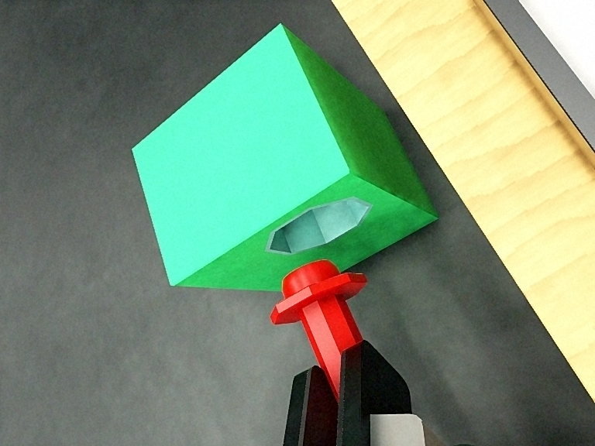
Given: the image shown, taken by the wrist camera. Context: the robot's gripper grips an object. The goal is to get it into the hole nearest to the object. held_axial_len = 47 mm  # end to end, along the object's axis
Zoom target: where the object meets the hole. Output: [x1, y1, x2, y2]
[170, 130, 430, 390]
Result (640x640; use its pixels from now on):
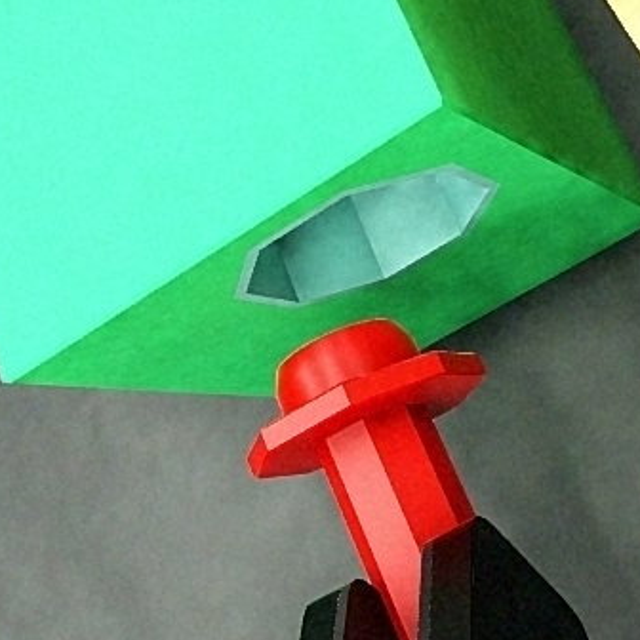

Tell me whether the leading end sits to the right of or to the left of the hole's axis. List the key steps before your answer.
Leading end at (336, 347), hole at (366, 241)
Gap along the axis ≈ 10.1 mm
Pushed straight in, it lands at (307, 274)
Its miss has a component of 67.2 px to the left
Scale that way ≈ 8.12 px/mm
Offset = 67.2 / 8.12 = 8.3 mm
Final answer: Left

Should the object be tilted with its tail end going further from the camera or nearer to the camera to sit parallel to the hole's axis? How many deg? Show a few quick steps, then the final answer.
Leading end at (336, 347)
20 mm back along its center line: (402, 502)
If it were straight, that would be at (397, 503)
The difference has a component of 0.7 px further from the camera
At about 1.34 px/mm, that's 0.7 / 1.34 = 0.5 mm
Its tail end leans asin(0.5 / 20) = 1° that way, so its leading end points nearer to the camera
Final answer: Nearer, 1°

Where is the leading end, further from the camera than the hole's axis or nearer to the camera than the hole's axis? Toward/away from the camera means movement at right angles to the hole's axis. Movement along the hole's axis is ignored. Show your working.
Leading end at (336, 347), hole at (366, 241)
Gap along the axis ≈ 10.1 mm
Pushed straight in, it lands at (307, 274)
Its miss has a component of 8.4 px further from the camera
Scale that way ≈ 2.76 px/mm
Offset = 8.4 / 2.76 = 3.0 mm
Final answer: Further
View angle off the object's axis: 75°
